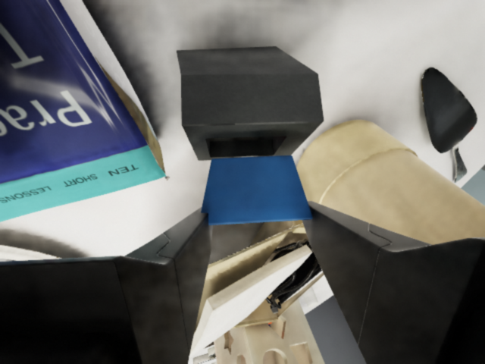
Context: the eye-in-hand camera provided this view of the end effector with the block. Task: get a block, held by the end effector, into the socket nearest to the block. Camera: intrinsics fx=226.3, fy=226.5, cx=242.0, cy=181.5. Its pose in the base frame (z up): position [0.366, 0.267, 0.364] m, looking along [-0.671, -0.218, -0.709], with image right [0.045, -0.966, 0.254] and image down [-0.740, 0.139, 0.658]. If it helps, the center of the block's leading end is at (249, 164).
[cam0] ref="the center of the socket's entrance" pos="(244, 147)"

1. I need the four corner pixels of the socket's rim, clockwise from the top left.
(205, 138), (287, 136), (273, 155), (210, 157)

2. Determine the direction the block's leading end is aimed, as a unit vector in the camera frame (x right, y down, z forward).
[-0.05, -0.99, 0.14]

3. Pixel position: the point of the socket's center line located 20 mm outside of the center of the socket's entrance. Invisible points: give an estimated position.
(246, 181)

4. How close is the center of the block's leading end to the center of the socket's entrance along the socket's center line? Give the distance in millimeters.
13.9 mm

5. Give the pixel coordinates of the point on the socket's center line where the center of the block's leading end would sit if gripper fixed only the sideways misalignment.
(245, 171)

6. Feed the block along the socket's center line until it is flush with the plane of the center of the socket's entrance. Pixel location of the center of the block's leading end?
(248, 138)

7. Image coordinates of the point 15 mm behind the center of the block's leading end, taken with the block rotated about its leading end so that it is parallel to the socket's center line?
(251, 193)

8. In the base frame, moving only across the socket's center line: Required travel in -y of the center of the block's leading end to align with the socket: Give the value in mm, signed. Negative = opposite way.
+1.0

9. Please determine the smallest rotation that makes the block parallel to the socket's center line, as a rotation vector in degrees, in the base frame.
[0, 2, 0]

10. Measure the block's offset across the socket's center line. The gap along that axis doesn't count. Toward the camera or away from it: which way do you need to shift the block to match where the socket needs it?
Away

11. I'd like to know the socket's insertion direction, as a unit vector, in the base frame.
[0.61, -0.12, -0.78]

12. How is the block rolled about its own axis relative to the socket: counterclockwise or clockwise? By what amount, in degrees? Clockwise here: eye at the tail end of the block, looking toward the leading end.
2° counterclockwise

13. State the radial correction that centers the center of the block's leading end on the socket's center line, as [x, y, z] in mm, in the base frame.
[-11.7, -1.0, -9.0]
